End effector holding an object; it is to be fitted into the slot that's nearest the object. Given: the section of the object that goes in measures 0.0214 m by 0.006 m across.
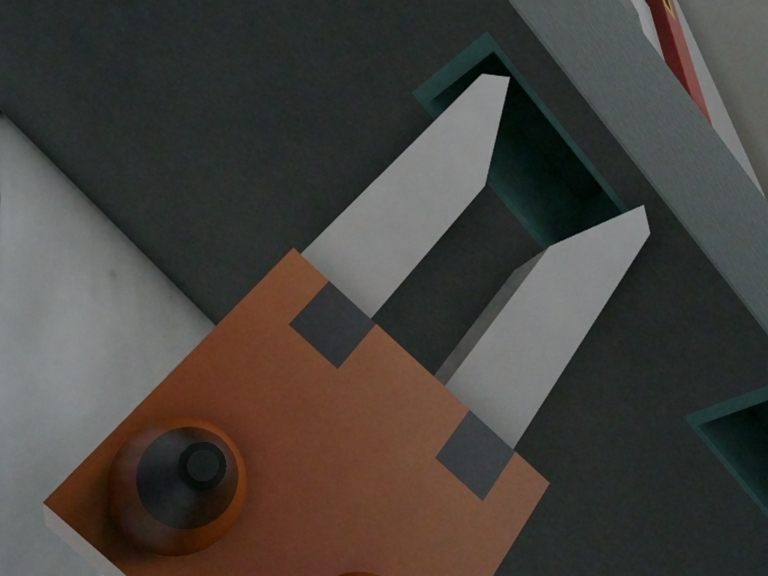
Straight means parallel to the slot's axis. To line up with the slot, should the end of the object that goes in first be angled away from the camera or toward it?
away
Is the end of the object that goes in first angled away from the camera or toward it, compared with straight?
toward
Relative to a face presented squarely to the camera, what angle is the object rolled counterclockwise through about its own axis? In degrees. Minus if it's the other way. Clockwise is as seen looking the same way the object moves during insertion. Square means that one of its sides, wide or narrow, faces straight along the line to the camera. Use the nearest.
-8
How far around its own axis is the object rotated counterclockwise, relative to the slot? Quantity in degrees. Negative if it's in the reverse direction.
11
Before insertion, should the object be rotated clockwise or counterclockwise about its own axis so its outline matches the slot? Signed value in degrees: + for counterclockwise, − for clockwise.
-11
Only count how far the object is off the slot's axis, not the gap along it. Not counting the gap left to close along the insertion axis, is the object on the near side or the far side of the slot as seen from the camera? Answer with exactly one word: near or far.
near
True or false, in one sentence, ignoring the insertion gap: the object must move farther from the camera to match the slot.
True, it must move farther from the camera.
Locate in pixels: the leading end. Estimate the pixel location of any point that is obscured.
(559, 156)
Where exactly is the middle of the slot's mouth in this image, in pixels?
(530, 164)
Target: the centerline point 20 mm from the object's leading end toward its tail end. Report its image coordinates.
(445, 297)
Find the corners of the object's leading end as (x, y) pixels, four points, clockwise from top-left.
(497, 66), (655, 216), (615, 240), (467, 100)
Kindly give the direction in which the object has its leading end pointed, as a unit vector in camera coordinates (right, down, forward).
[0.58, -0.66, 0.48]
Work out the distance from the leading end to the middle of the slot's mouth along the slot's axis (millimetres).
11.7
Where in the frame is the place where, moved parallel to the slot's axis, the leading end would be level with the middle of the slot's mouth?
(577, 109)
